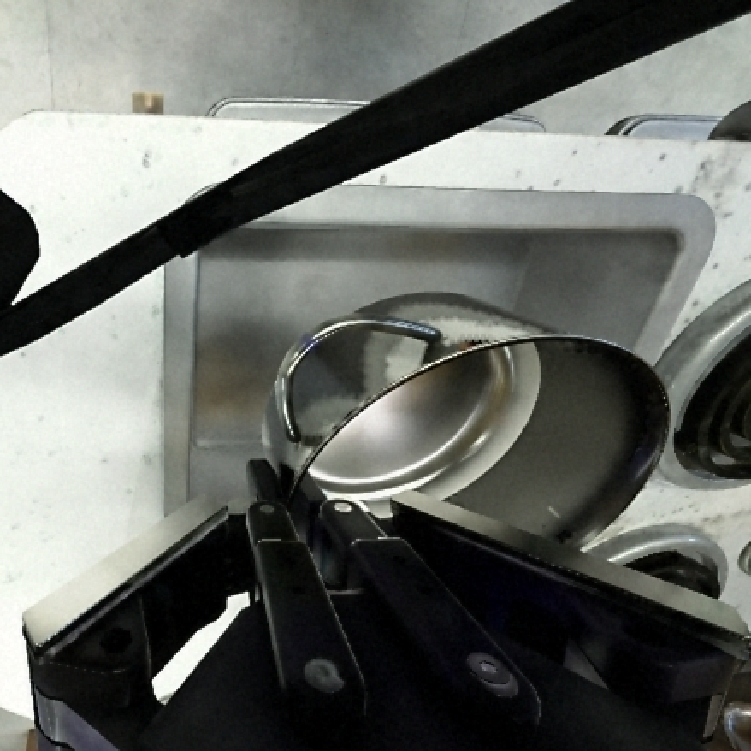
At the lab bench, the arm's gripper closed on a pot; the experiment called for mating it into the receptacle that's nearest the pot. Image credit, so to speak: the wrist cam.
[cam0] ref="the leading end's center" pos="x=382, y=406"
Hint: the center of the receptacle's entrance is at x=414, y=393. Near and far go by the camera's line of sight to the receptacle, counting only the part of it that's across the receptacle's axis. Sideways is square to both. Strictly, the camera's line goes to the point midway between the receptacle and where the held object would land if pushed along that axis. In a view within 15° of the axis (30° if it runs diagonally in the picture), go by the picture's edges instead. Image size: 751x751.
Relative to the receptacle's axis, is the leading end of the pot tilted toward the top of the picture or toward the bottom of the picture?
Up

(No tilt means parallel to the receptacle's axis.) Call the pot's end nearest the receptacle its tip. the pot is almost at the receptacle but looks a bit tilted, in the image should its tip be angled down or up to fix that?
its tip should be angled down.

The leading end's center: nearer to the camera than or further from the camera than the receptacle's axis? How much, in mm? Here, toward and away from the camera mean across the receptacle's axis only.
19 mm nearer

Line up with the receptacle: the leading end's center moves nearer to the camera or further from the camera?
Further

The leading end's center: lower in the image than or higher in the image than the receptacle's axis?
Lower
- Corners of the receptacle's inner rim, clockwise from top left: x=196, y=220, x=692, y=229, x=558, y=509, x=186, y=527
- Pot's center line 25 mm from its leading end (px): x=411, y=439
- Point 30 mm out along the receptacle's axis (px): x=455, y=423
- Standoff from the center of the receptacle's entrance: 12 mm
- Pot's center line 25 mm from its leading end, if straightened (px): x=414, y=433
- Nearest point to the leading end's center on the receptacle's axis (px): x=429, y=404
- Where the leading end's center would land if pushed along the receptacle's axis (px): x=369, y=394
